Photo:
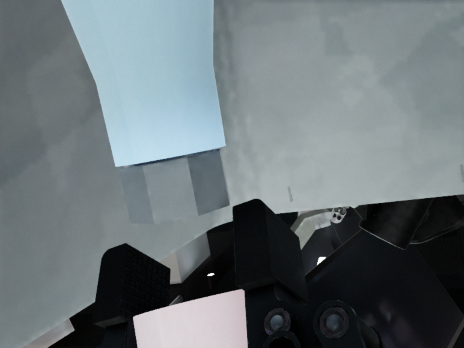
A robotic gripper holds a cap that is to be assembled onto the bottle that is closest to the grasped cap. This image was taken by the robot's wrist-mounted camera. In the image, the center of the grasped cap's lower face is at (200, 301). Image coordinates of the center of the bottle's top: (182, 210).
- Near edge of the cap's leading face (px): (199, 298)
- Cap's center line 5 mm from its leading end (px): (205, 324)
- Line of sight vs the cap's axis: 87.8°
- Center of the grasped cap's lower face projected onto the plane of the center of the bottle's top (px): (183, 216)
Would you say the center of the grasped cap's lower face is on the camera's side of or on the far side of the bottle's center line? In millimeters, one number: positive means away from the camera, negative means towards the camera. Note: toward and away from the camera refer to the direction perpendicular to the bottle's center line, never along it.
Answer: -8.1
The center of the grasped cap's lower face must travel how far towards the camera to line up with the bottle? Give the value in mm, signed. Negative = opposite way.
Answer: -8.1
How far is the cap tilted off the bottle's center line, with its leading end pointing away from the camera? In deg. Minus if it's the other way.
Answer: 22.0
